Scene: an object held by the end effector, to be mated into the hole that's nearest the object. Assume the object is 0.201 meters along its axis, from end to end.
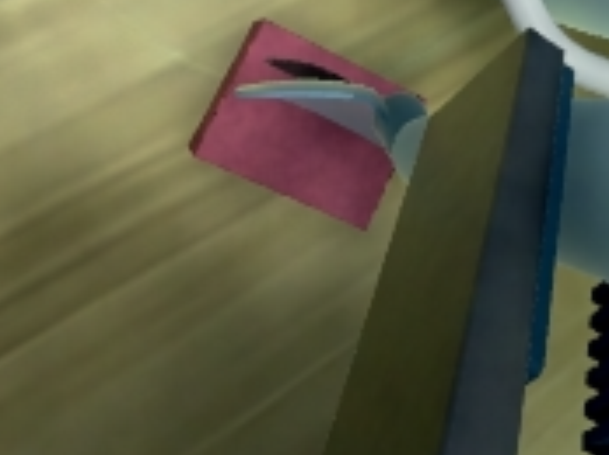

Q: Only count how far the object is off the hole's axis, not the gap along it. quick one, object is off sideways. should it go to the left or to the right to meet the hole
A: to the right

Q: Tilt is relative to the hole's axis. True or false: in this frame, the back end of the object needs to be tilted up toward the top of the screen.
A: False

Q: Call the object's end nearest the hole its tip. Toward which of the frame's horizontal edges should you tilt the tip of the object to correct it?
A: Toward the top edge

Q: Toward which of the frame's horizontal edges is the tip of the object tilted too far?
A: Toward the bottom edge

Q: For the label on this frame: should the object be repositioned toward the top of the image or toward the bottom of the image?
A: Top
